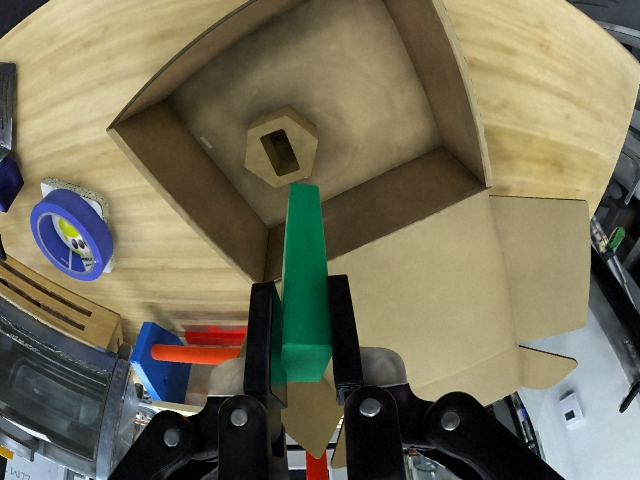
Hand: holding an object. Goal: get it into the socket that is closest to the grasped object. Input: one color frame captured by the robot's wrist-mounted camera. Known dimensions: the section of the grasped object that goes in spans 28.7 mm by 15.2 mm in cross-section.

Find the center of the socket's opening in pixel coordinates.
(280, 153)
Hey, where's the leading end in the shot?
(301, 207)
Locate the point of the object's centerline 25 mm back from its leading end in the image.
(301, 235)
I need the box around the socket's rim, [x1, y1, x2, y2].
[259, 128, 300, 177]
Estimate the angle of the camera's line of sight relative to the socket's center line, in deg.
22
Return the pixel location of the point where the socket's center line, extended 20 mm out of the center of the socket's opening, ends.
(277, 166)
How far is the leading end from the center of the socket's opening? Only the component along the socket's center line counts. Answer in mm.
33 mm
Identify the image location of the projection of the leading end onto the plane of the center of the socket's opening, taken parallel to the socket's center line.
(301, 179)
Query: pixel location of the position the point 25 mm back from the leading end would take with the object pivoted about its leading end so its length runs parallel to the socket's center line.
(301, 235)
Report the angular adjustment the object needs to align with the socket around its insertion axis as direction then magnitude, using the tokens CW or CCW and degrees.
CCW 28
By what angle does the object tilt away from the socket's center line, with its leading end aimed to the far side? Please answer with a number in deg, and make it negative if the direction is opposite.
0
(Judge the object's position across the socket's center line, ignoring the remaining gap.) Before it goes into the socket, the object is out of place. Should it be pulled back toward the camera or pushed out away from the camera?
Pulled back
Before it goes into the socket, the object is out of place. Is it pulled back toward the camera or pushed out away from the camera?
Pushed out
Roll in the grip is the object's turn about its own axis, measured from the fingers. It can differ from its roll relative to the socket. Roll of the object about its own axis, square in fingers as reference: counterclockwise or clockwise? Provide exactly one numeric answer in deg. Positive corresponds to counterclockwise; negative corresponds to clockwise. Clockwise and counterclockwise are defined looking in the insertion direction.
-15
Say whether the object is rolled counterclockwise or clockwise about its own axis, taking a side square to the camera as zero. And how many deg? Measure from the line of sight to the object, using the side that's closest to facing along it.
7° clockwise
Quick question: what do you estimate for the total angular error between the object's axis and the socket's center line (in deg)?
1
